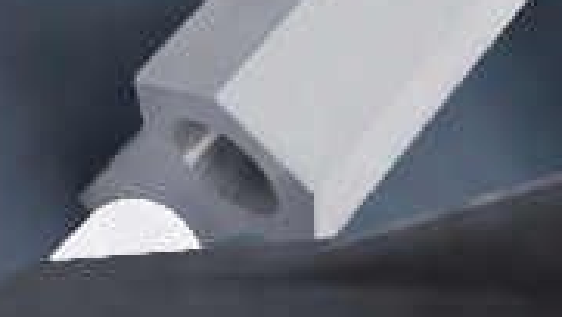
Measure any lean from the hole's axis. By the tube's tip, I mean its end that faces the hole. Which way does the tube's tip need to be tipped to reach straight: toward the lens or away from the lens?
Toward the lens, by 15°.

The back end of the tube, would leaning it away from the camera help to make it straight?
Yes

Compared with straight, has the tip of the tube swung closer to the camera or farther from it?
farther
